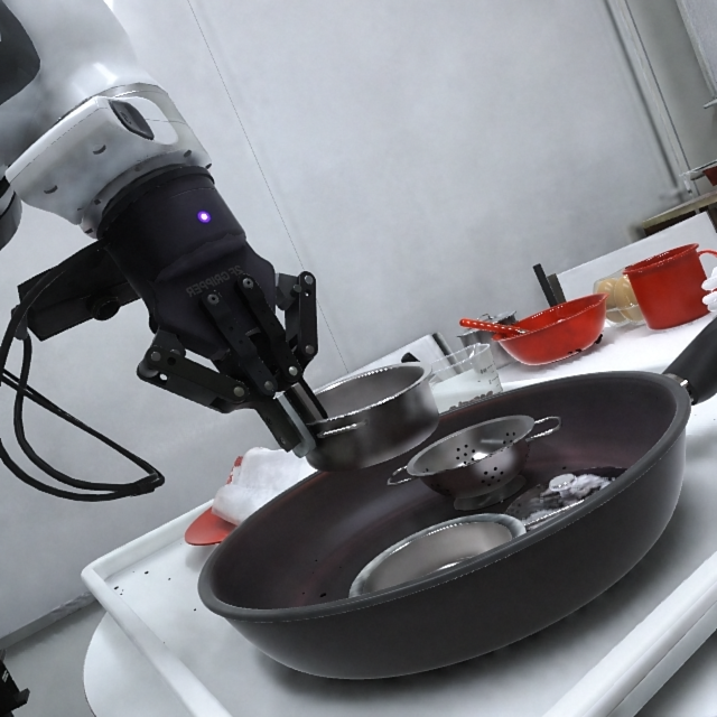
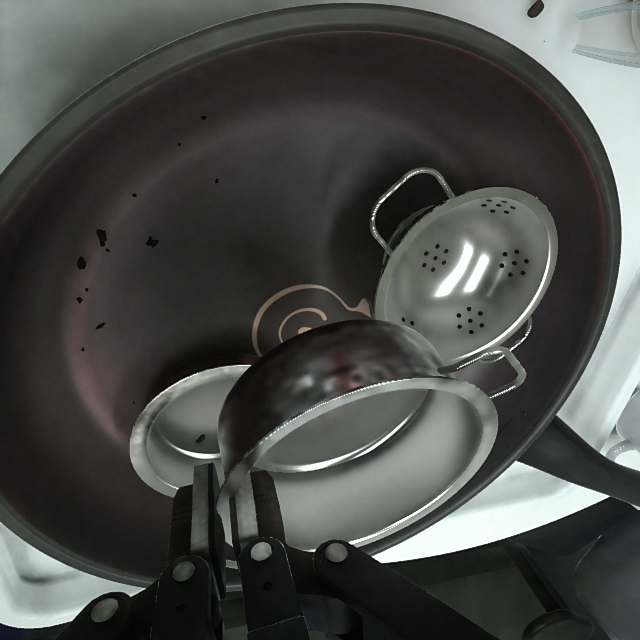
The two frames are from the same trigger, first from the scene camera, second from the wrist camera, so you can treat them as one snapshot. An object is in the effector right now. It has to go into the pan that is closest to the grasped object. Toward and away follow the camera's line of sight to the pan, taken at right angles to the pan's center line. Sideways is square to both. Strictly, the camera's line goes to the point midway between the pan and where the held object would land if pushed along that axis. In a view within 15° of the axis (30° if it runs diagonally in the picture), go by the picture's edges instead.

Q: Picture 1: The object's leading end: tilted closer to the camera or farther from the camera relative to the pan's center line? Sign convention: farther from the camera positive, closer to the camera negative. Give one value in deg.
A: 5.7

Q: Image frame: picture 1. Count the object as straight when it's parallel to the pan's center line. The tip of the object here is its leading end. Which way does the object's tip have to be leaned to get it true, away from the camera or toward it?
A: Toward

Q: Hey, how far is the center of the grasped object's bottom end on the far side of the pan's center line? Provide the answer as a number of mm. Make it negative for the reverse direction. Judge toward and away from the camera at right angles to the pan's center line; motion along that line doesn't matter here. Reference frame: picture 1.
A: 12.6
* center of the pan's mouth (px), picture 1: (429, 469)
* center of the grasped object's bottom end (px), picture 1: (375, 443)
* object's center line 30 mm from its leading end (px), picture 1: (360, 400)
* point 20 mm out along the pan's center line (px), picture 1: (417, 440)
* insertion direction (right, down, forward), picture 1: [0.39, 0.92, 0.08]
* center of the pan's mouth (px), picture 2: (338, 396)
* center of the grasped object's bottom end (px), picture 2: (330, 401)
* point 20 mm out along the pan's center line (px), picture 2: (354, 426)
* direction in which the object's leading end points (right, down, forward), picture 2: [-0.30, -0.63, 0.72]
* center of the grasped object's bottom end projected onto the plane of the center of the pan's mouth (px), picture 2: (311, 361)
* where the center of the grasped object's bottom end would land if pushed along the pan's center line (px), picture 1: (391, 479)
